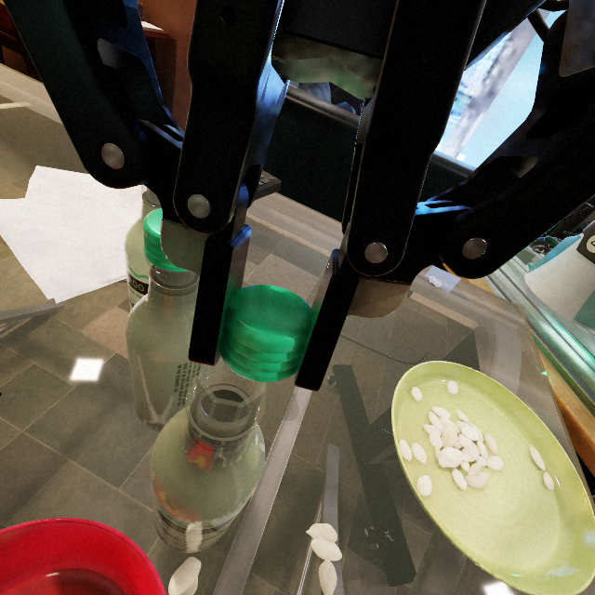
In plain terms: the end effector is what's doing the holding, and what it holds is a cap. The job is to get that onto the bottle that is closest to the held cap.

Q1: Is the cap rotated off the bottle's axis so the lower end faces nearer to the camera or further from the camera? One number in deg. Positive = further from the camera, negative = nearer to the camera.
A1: -9
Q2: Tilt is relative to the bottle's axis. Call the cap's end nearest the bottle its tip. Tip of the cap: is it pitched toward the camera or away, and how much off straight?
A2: Toward, 9°
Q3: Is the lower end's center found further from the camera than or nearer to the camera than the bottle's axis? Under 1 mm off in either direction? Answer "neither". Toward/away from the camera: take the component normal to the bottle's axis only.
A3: further
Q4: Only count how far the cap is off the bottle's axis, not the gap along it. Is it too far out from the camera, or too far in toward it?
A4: Too far out from the camera, 9.0 mm.
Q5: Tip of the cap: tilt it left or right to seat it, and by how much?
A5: Left by 5°
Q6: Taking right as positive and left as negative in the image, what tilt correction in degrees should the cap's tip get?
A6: -5°
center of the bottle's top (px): [234, 374]
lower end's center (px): [262, 350]
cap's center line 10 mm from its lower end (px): [267, 326]
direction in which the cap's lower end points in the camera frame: [-0.23, 0.81, 0.54]
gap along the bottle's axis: 2.7 mm
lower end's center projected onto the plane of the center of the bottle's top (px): [260, 355]
